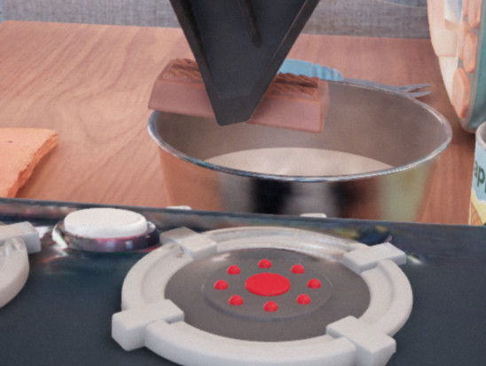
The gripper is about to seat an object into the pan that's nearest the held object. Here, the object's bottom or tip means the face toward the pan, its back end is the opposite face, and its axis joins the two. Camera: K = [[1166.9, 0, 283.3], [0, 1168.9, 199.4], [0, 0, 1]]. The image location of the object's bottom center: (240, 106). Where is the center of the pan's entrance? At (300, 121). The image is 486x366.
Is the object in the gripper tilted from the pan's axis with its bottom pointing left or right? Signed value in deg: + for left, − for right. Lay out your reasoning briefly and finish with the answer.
Bottom at (240, 106)
10 mm back along its center line: (242, 82)
If it were straight, that would be at (240, 82)
The difference has a component of 2.1 px right
At about 2.59 px/mm, that's 2.1 / 2.59 = 0.8 mm
Its back end leans asin(0.8 / 10) = 5° that way, so its bottom points left
So: 5
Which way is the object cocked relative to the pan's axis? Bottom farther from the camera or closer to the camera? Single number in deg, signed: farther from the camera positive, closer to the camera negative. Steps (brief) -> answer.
Bottom at (240, 106)
10 mm back along its center line: (242, 82)
If it were straight, that would be at (240, 82)
The difference has a component of 0.2 px closer to the camera
At about 0.77 px/mm, that's 0.2 / 0.77 = 0.3 mm
Its back end leans asin(0.3 / 10) = 2° that way, so its bottom points farther from the camera
So: 2
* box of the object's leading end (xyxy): [146, 81, 329, 134]
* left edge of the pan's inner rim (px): (154, 118)
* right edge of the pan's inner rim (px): (444, 124)
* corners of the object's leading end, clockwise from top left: (166, 81), (329, 104), (321, 134), (146, 109)
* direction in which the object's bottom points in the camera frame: [-0.10, 0.91, 0.41]
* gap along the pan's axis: 5.6 mm
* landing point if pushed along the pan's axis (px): (240, 120)
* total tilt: 5 degrees
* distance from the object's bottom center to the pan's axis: 23.3 mm
